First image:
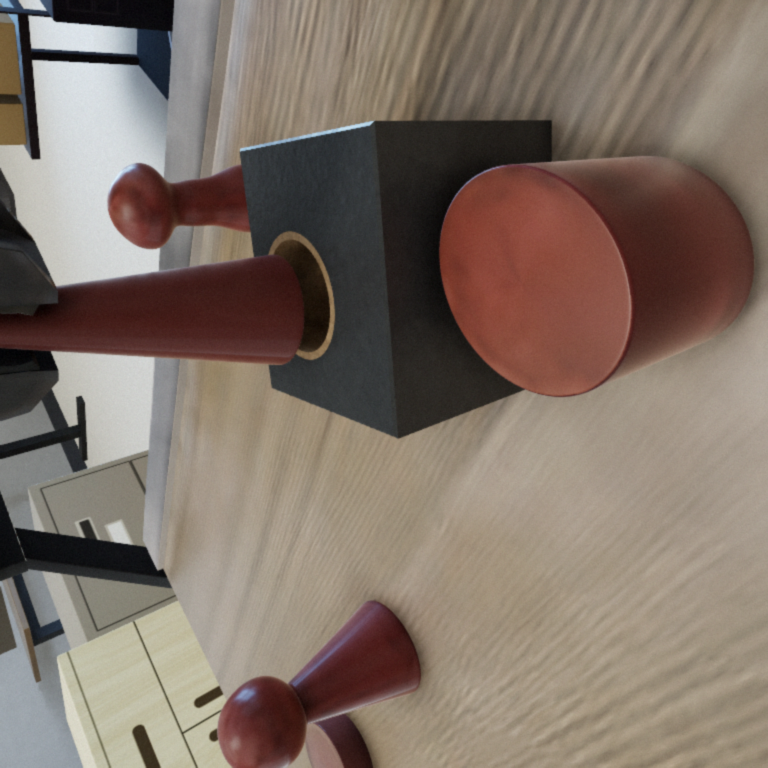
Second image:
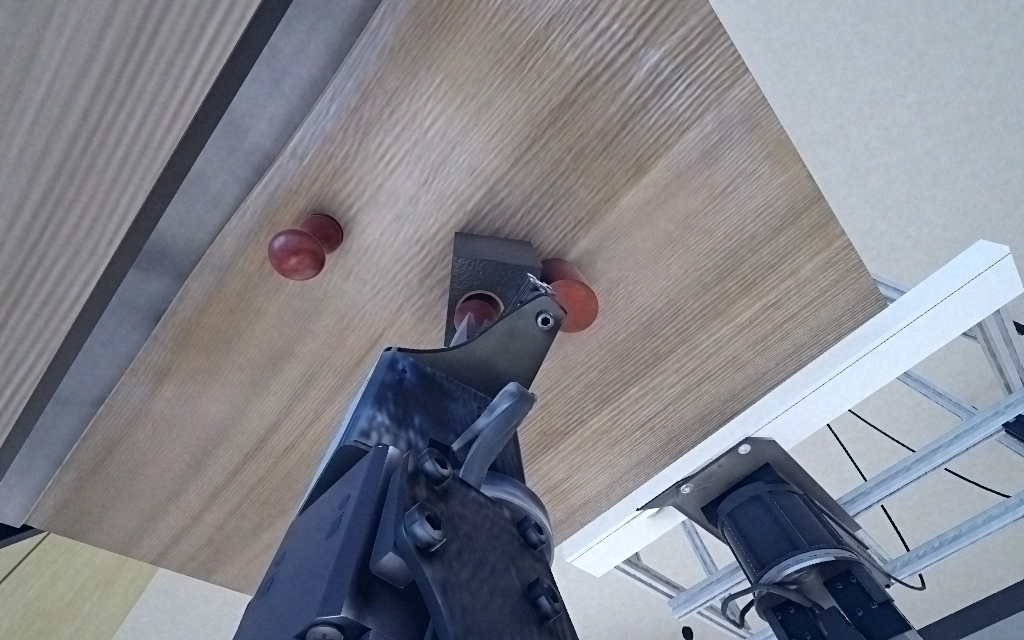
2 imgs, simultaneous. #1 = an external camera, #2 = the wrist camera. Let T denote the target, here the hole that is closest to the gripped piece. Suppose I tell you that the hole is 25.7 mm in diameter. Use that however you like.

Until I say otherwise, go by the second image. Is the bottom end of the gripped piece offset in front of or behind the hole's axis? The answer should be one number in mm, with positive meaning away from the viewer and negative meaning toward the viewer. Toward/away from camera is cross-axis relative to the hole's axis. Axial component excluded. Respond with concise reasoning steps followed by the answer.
The second image: leading end at [475, 319], hole at [480, 312]
The first image: leading end at [276, 310], hole at [297, 297]
Let g be the gap along the axis, d the offset away from the second image's camera, and s the offset to the right in the second image
s ≈ -3.0 mm
In the second image it looks 3.7 mm out along the axis: 0.45 g + 0.89 d + 0.01 s = 3.7
In the first image it looks 5.3 mm out along the axis: 0.87 g - 0.5 s = 5.3
Solving: g = 4.4 mm, d = 2.0 mm
=> 2.0
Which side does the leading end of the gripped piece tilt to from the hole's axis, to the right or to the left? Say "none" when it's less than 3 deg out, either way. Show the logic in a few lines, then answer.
Leading end at [475, 319]
10 mm back along its center line: [475, 325]
If it were straight, that would be at [475, 327]
The difference has a component of 0.2 px to the right
At about 1.78 px/mm, that's 0.2 / 1.78 = 0.1 mm
Its tail end leans asin(0.1 / 10) = 1° that way, so its leading end points to the left
=> none
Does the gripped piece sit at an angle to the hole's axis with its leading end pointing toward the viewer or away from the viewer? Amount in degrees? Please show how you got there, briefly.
If it were straight, the gripped piece would be seen about 27° from end-on
It's seen about 19° from end-on
Its tail end leans 27 - 19 = 8° toward the viewer, so its leading end points away from the viewer
=> away, 8 deg
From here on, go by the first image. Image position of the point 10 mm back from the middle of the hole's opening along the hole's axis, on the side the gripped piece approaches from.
[258, 304]
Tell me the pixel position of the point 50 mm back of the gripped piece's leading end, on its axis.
[27, 320]
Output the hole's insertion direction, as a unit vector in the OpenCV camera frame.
[0.78, -0.25, 0.58]
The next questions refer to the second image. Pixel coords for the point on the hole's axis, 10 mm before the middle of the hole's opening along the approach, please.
[480, 320]
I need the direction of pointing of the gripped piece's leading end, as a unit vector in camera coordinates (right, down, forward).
[-0.11, -0.33, 0.94]
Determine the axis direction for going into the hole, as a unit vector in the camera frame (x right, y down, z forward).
[-0.10, -0.46, 0.88]
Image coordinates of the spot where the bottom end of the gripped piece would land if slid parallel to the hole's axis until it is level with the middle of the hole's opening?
[475, 316]
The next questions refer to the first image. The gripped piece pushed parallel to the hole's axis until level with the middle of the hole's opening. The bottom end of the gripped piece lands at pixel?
[293, 307]
